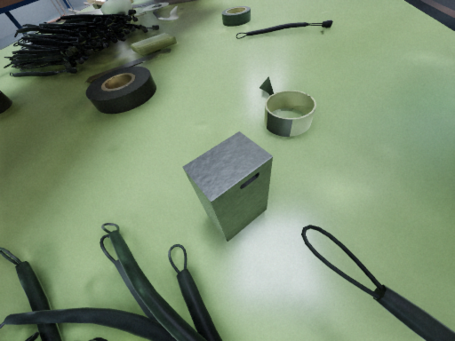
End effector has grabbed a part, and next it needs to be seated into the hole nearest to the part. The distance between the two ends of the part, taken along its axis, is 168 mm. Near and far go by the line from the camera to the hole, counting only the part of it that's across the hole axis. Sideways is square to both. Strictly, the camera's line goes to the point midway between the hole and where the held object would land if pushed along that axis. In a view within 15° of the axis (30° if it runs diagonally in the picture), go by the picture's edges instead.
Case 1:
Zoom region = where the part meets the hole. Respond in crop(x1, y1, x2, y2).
crop(140, 70, 410, 340)
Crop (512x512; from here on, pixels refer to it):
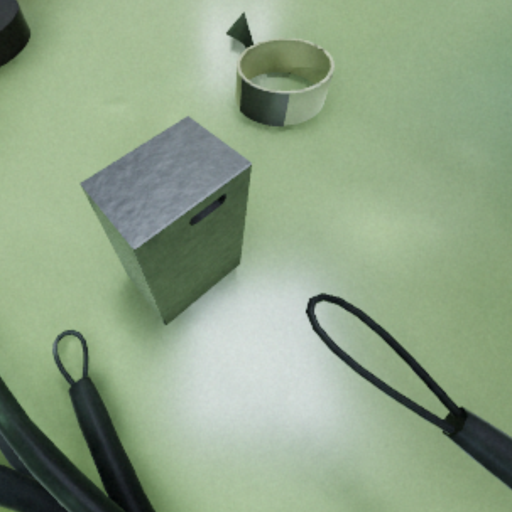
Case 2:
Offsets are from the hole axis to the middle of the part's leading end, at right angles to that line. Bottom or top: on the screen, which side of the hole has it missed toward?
top
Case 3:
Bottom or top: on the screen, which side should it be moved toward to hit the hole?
bottom
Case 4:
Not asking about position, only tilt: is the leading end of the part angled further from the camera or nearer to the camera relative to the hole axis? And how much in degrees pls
9.0 deg nearer
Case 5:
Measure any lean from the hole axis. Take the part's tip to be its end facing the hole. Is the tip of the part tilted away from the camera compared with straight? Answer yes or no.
no
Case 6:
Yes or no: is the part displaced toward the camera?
Yes
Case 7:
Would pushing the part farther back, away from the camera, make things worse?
No
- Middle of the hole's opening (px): (208, 210)
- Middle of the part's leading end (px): (309, 298)
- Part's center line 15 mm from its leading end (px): (388, 364)
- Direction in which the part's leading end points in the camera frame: [-0.70, -0.59, 0.40]
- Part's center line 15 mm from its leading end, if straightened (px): (387, 370)
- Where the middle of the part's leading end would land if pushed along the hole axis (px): (204, 203)
